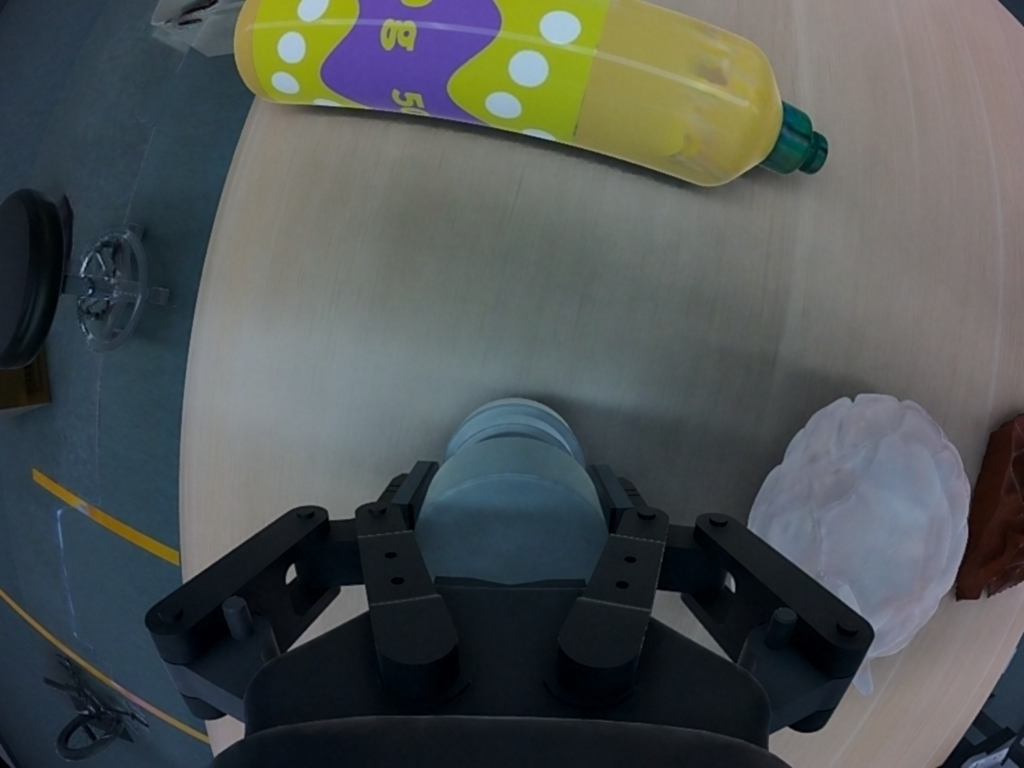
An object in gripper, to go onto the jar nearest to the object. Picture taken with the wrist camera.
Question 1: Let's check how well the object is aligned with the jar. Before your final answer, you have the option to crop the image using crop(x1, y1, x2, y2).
crop(380, 350, 670, 640)
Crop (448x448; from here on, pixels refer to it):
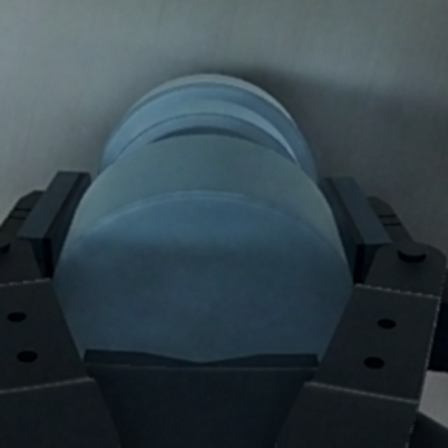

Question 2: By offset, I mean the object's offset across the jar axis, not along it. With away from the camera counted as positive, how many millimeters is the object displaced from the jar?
6 mm

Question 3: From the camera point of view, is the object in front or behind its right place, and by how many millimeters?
Behind, 6 mm

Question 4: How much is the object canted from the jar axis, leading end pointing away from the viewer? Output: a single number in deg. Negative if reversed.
-12

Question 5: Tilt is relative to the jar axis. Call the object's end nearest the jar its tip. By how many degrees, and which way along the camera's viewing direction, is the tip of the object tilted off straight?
12° toward the camera

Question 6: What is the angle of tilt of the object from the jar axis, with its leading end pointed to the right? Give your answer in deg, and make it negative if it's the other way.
-1

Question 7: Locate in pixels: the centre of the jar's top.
[204, 218]

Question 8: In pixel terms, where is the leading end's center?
[203, 257]

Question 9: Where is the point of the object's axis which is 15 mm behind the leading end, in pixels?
[202, 302]

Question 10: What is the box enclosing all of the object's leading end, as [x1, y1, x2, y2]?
[70, 134, 337, 357]

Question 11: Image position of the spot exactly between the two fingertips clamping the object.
[204, 220]

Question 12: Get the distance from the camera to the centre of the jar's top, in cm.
14.6 cm

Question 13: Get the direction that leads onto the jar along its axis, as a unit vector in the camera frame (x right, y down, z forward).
[0.02, -0.07, 1.00]

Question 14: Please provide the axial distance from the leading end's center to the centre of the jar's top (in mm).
7

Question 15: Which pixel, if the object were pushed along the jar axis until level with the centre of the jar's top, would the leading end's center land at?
[204, 245]

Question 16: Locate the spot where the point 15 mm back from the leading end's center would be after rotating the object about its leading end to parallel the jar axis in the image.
[202, 286]

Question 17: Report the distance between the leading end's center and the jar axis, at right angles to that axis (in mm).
6

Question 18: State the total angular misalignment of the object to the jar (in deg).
12
